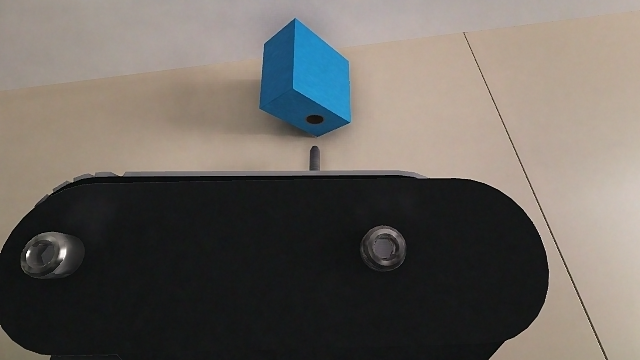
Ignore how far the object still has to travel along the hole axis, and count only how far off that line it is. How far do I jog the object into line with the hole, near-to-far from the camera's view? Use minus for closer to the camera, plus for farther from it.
-2.8 mm

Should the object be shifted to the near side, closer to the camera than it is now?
Yes

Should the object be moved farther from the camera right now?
No

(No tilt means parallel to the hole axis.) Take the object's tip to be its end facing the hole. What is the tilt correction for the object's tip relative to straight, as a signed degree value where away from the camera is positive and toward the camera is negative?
-13.4°

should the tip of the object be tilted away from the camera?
no

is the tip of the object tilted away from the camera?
yes
